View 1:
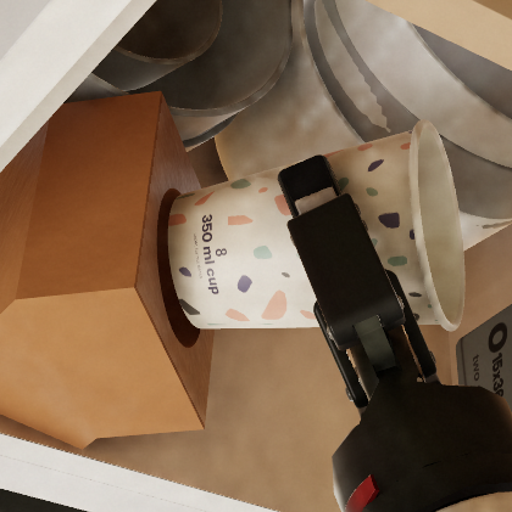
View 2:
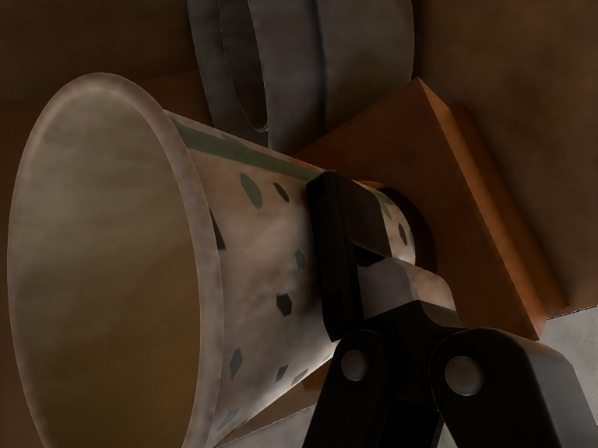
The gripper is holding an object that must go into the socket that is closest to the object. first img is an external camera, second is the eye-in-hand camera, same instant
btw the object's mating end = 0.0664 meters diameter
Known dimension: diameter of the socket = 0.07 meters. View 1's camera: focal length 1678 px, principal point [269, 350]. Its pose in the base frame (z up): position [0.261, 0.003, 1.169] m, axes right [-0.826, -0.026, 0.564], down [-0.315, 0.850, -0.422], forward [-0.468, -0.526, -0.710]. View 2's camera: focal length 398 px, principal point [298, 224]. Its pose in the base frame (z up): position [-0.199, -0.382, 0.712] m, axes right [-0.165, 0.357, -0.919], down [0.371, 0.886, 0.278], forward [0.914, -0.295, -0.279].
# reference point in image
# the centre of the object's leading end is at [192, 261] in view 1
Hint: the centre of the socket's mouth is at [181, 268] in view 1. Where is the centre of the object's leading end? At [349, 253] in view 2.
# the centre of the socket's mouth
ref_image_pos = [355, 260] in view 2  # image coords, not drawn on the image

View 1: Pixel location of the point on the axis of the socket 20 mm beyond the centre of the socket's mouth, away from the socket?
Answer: [225, 263]

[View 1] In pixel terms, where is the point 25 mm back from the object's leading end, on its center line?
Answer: [247, 253]

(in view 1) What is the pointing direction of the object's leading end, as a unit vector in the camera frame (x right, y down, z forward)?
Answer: [-0.95, 0.12, 0.29]

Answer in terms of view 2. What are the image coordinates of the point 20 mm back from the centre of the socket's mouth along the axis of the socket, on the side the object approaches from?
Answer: [333, 263]

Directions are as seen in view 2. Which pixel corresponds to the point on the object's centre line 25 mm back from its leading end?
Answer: [315, 258]

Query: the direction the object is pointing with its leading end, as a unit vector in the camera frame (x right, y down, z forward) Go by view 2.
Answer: [0.62, -0.02, 0.79]

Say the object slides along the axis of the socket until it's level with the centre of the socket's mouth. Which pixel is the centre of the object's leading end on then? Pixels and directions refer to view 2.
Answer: [354, 252]

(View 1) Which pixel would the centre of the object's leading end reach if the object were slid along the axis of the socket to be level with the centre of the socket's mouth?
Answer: [182, 262]

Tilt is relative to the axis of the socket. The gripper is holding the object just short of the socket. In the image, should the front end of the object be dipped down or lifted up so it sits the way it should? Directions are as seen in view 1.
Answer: up

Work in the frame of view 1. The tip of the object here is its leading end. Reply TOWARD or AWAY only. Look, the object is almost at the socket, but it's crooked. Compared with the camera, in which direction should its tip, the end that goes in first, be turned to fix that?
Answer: TOWARD

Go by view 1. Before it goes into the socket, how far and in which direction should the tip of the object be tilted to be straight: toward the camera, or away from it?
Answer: 4° toward the camera

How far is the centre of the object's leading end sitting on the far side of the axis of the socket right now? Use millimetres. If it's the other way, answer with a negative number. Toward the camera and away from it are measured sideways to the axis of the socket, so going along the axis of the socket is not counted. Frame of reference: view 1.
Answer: 2.6

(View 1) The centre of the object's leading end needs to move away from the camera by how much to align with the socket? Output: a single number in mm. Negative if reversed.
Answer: -2.6

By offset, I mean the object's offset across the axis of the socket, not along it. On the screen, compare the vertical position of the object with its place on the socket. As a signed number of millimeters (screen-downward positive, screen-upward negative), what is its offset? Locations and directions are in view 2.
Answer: -3.5 mm

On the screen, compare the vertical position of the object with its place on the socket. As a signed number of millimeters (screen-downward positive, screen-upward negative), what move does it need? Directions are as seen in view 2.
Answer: +3.5 mm
